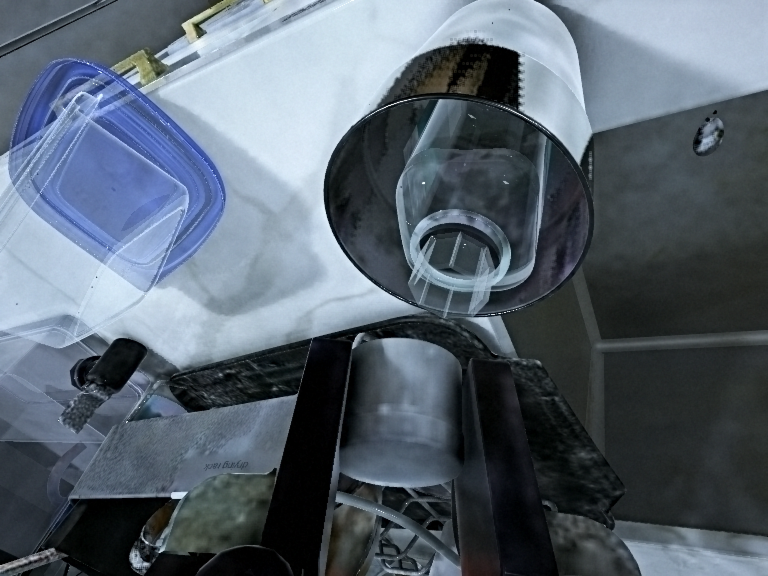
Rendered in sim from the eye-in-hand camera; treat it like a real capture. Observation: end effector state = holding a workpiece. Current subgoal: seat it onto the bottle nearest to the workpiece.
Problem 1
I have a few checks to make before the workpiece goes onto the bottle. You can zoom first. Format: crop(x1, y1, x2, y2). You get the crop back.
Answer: crop(250, 210, 580, 540)
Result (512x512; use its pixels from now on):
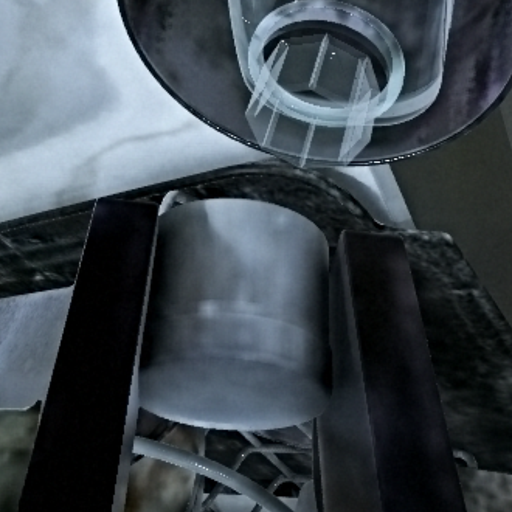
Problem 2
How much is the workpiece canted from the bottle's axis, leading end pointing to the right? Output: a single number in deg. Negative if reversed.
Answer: -13
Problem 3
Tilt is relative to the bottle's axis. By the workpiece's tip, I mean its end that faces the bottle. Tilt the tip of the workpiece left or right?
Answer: Right
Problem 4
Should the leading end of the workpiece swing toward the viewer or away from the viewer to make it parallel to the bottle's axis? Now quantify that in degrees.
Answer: 3° away
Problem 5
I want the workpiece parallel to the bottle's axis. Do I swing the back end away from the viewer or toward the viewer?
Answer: Toward
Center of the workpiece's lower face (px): (235, 247)
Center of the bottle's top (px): (306, 128)
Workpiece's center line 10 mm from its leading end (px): (231, 322)
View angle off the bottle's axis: 47°
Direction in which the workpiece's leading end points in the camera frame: [0.07, -0.78, 0.63]
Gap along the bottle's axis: 0.0231 m
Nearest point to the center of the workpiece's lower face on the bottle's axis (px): (267, 258)
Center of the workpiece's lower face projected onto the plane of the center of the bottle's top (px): (277, 119)
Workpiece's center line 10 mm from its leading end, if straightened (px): (212, 316)
